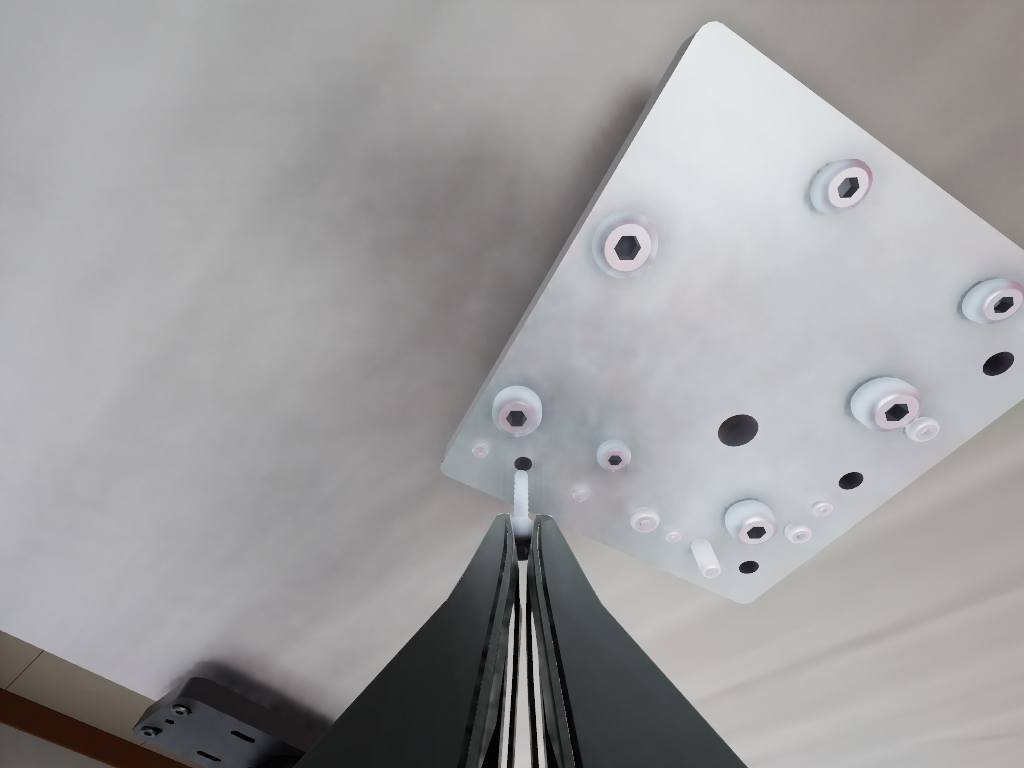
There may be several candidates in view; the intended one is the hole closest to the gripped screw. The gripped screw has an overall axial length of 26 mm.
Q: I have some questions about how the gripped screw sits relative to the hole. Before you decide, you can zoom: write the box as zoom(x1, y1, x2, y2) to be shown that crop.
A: zoom(450, 410, 590, 550)
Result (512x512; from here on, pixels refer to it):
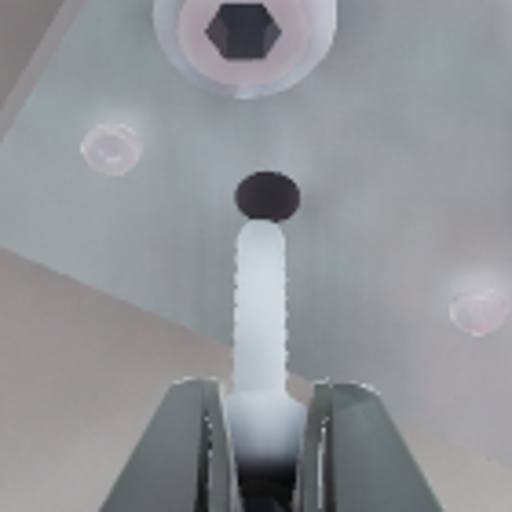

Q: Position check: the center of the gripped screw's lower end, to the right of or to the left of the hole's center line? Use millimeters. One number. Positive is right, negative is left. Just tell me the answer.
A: 0

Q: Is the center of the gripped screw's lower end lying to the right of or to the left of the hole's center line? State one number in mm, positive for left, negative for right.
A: 0

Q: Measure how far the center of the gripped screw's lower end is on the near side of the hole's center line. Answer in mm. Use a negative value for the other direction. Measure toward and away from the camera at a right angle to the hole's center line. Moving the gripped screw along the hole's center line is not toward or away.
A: -2
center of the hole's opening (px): [267, 197]
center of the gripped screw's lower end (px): [260, 235]
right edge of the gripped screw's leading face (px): [285, 235]
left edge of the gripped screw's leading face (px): [236, 234]
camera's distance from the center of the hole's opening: 11.9 cm
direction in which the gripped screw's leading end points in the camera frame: [0.03, -0.47, 0.88]
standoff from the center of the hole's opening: 2 mm
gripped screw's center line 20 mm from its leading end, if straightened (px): [252, 440]
